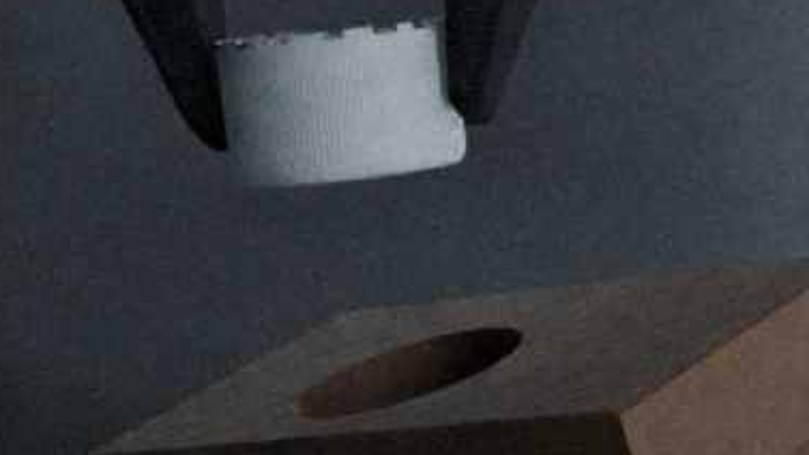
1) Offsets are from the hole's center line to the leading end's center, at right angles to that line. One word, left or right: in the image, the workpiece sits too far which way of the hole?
right
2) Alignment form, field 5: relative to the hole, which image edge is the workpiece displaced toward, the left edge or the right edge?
Right edge
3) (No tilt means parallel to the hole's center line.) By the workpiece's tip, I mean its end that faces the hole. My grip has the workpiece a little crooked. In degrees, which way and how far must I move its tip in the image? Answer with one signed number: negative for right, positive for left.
-12°
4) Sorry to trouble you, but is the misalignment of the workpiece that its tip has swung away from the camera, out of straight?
No
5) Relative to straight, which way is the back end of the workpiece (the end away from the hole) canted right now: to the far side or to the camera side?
Far side
